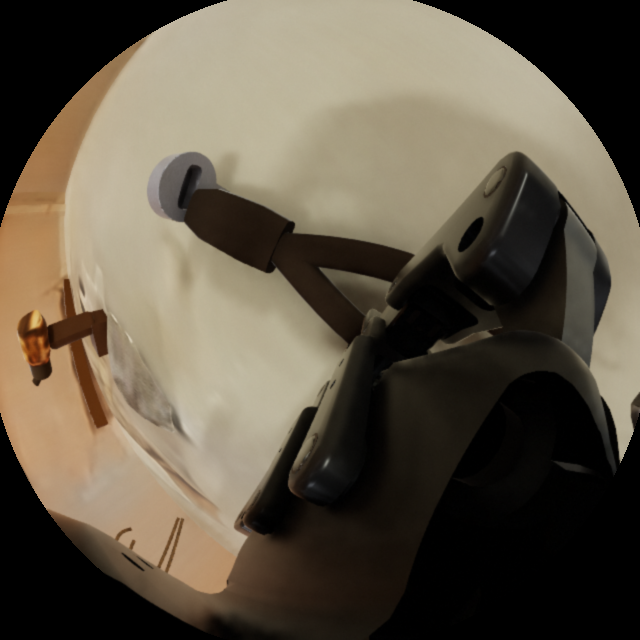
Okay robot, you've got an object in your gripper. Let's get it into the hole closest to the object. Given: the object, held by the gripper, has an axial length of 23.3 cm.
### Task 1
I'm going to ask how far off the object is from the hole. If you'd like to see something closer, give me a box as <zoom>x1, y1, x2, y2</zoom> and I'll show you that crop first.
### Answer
<zoom>160, 110, 350, 300</zoom>
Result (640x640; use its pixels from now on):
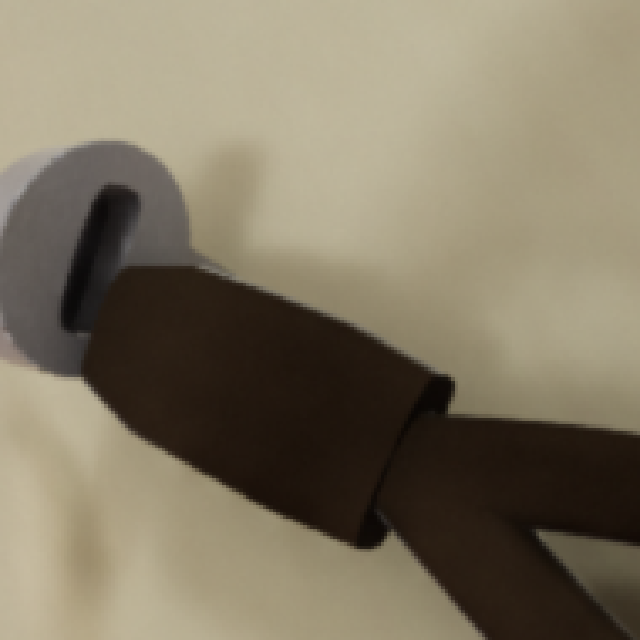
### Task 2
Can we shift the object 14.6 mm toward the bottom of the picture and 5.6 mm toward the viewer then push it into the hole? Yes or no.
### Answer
No. That move goes the wrong way. Swing the object's back end 7° toward the top of the picture and 4° toward the viewer, pivoting on its leading end. Move the object 14.6 mm toward the top of the picture and 5.6 mm toward the viewer. Then slide it straight in.
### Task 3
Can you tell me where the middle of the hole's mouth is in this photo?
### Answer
(100, 259)
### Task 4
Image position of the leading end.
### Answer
(116, 327)
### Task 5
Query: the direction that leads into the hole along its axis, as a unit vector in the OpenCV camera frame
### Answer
[-0.89, -0.40, 0.24]
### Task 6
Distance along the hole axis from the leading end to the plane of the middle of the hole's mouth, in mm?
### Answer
4.2 mm
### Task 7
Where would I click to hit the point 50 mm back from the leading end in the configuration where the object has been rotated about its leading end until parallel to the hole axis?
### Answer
(273, 359)
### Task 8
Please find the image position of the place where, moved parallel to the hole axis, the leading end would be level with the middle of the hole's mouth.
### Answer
(105, 325)
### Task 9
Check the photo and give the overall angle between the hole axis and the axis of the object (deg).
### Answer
8°
